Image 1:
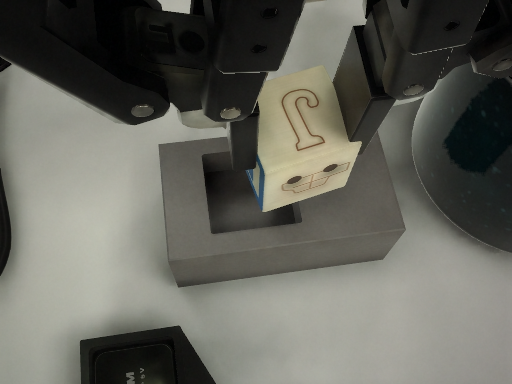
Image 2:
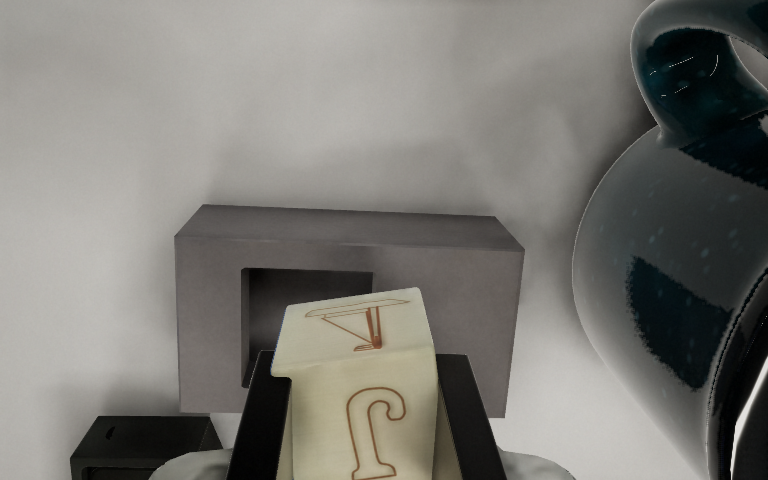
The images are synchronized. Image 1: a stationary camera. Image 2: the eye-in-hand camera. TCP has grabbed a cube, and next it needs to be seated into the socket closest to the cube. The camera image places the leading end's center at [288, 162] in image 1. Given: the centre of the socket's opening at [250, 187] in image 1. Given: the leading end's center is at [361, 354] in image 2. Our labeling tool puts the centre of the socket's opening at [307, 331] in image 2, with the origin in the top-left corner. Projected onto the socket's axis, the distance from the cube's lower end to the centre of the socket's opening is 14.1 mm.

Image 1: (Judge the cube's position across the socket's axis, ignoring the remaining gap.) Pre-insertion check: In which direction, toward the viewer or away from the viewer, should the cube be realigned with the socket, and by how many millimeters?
Toward the viewer, 4.1 mm
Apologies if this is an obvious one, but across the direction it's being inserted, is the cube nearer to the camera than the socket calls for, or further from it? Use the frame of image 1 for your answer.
further
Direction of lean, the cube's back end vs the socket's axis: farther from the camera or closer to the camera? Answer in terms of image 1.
closer
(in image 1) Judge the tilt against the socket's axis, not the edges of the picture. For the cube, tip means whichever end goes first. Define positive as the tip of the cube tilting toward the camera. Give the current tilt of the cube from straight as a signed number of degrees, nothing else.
-2
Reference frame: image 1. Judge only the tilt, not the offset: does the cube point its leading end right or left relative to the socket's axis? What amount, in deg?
1 degree right
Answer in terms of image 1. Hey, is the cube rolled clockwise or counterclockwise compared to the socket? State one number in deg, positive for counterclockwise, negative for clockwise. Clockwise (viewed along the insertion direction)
+11
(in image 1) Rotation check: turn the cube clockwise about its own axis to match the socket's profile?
yes
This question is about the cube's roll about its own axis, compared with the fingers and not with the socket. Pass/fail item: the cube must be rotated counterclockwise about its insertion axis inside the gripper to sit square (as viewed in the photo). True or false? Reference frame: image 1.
False
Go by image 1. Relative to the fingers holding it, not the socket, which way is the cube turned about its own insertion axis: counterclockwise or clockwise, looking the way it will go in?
Counterclockwise
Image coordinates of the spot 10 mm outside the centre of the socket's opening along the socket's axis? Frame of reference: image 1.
[251, 174]
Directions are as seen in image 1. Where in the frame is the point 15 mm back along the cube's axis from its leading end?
[291, 140]
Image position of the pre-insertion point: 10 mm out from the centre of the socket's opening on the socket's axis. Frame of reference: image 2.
[305, 349]
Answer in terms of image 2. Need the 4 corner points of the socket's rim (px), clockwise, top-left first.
[241, 267], [376, 272], [370, 391], [241, 388]
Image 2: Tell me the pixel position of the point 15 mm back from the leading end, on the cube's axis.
[362, 388]
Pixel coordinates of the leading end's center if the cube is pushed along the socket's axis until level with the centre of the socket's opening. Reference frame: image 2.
[360, 329]
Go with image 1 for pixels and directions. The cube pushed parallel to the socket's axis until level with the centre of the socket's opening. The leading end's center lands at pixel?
[285, 181]
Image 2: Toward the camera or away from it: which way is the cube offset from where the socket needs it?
Toward
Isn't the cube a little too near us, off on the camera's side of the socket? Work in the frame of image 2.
Yes
